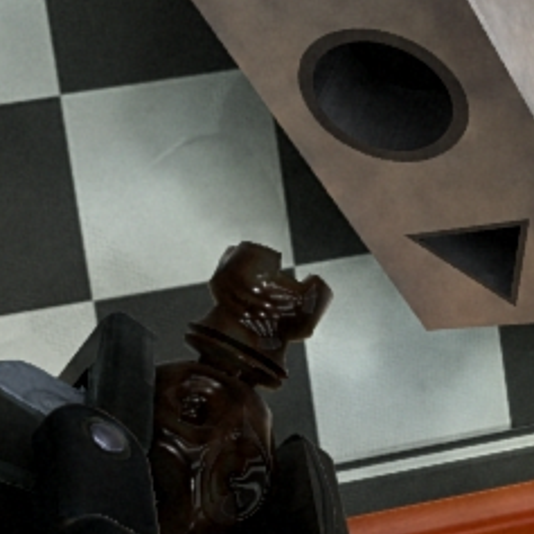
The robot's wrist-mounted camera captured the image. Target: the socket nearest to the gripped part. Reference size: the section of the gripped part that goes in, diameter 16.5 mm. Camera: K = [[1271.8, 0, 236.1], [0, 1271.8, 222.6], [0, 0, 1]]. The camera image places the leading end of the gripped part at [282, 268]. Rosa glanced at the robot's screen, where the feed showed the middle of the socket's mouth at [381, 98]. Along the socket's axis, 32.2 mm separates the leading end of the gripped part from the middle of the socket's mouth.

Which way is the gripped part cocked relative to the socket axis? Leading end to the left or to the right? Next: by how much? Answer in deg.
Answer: right, 2°

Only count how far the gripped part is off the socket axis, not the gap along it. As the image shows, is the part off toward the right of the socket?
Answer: No

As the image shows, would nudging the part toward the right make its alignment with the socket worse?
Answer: No

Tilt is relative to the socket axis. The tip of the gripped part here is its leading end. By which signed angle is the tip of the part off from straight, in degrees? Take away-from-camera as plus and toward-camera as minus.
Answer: -19°

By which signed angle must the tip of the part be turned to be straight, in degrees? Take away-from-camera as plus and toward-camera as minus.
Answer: +19°

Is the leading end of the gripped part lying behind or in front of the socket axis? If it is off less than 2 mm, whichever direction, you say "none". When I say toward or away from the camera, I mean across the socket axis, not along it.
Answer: behind

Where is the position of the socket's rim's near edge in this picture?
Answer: [404, 49]

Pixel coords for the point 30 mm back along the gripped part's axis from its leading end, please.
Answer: [183, 461]

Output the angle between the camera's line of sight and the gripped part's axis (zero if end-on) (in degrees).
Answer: 75°

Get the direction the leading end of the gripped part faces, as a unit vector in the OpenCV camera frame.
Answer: [0.45, -0.85, 0.28]

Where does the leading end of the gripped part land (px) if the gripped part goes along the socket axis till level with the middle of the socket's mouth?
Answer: [355, 112]
